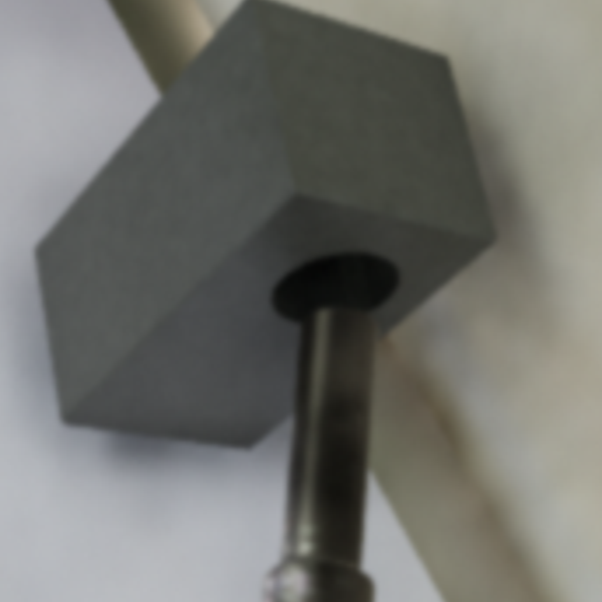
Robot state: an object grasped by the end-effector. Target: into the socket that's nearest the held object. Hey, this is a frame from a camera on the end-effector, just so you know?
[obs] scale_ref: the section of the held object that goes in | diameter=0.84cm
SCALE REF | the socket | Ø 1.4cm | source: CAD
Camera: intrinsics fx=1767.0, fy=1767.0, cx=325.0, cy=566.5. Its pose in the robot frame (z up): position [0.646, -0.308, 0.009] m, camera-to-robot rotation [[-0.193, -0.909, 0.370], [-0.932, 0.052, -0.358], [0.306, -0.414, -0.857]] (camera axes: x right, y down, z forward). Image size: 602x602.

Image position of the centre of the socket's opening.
(335, 289)
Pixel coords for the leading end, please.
(340, 326)
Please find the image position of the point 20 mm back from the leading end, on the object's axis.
(326, 493)
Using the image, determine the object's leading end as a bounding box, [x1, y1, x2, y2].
[301, 306, 378, 346]
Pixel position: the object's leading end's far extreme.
(344, 346)
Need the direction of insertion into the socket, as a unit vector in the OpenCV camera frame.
[-0.19, -0.91, 0.37]
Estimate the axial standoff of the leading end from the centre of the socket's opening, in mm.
3
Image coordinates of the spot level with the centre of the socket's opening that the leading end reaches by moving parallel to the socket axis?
(334, 303)
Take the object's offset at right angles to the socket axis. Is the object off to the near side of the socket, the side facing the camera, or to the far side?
far
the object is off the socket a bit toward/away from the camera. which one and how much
away, 3 mm
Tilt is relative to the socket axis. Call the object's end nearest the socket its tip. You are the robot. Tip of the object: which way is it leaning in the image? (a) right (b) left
a
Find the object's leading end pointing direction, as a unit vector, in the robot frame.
[0.96, -0.26, 0.07]
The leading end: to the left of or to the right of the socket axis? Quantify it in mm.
0 mm
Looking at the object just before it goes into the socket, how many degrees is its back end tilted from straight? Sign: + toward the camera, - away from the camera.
+3°
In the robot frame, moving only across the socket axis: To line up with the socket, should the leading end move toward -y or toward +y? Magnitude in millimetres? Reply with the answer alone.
1 mm +y
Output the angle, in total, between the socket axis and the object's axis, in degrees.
15
